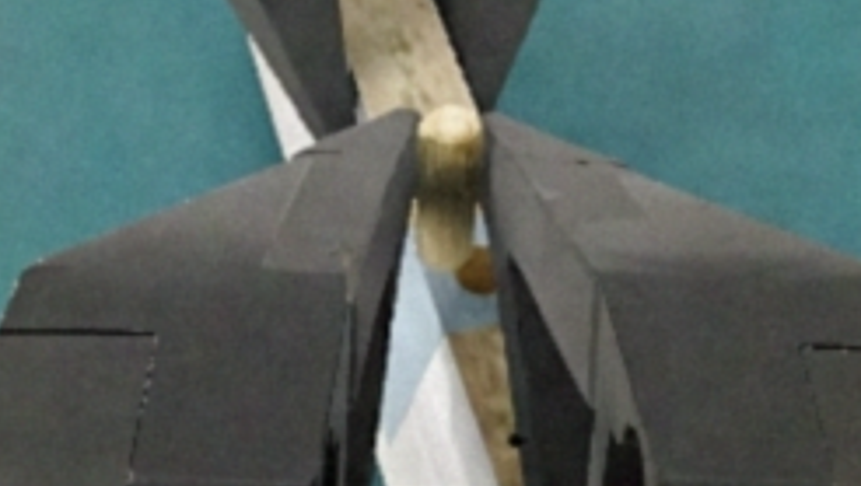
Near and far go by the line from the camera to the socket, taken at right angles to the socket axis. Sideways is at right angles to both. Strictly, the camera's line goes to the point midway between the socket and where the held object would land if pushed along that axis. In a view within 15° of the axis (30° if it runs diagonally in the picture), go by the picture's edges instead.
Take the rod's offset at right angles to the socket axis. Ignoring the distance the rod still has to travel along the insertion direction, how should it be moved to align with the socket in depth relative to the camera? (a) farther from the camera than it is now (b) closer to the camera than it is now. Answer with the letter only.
a
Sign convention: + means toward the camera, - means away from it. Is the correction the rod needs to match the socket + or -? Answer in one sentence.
The correction is -.
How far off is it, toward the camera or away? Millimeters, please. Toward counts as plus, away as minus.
+3.8 mm
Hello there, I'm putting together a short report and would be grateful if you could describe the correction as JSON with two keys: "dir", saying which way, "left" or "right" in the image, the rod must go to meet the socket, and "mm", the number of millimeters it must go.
{"dir": "right", "mm": 5.6}
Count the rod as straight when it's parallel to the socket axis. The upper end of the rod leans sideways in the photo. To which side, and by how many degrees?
Left, 10°
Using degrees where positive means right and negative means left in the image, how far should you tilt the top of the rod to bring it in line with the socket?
10°
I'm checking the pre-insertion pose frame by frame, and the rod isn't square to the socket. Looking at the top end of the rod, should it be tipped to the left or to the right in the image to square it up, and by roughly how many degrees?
To the right, about 10°
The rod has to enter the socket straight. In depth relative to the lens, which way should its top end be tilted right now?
Toward the lens
